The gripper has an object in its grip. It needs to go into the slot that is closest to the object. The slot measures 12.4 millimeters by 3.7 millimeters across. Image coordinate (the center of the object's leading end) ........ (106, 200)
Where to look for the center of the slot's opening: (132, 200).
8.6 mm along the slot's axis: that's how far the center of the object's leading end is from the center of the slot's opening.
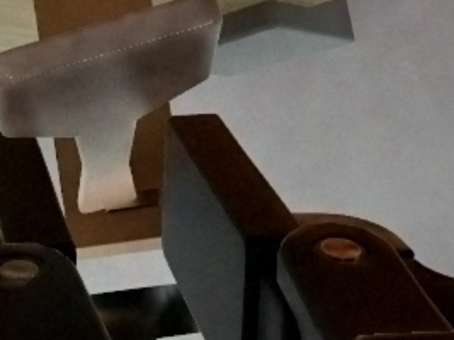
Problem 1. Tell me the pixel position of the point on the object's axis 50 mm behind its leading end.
(105, 170)
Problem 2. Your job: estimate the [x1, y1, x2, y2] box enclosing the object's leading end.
[80, 187, 133, 213]
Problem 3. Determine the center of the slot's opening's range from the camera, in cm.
26.6 cm
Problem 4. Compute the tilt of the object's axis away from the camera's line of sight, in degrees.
6°
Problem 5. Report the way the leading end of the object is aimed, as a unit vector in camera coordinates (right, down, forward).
[0.15, 0.20, 0.97]
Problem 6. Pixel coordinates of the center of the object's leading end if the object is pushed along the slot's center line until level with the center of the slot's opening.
(108, 204)
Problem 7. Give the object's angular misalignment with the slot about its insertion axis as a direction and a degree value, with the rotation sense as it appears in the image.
anticlockwise 8 deg
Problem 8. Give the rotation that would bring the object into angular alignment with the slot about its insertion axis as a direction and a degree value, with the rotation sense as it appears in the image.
clockwise 8 deg
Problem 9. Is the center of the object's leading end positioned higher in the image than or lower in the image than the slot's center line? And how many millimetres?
lower, 1 mm
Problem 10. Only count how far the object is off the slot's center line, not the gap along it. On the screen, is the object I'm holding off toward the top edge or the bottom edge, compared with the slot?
bottom
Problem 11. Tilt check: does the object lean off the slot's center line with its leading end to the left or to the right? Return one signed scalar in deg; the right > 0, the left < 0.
-1
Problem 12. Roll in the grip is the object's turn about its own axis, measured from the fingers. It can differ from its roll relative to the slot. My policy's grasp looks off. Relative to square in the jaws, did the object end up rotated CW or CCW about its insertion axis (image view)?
CCW
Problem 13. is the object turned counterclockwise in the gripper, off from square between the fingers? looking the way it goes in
yes
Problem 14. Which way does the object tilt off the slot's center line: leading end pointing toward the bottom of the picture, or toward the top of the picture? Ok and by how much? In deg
0°
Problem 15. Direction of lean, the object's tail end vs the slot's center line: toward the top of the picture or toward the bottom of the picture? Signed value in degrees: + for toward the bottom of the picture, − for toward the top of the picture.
0
